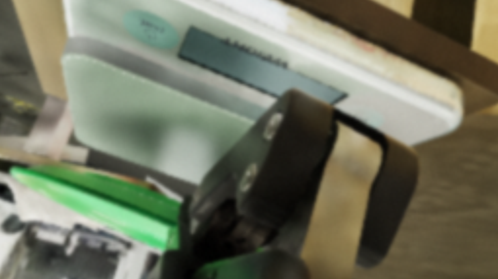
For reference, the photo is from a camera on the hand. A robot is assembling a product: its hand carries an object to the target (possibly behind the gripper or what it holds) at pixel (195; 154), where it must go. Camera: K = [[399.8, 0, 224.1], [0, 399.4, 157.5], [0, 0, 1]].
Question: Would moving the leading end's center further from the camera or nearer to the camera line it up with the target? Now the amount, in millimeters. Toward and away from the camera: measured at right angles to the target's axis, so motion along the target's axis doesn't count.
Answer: Can't tell exactly from this view: probably between 19 mm nearer and 1 mm nearer. I'd look again from closer, or from another side.
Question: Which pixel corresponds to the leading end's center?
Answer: [173, 217]
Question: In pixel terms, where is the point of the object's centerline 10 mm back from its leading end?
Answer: [166, 232]
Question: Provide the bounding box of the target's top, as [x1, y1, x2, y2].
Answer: [56, 45, 382, 207]
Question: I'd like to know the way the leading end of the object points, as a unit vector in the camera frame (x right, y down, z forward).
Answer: [0.37, -0.88, 0.31]
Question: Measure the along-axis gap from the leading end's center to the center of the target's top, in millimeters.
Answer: 39 mm
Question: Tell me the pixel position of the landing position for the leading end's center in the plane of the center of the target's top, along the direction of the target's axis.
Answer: [192, 157]
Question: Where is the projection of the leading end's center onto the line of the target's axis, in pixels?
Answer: [175, 216]
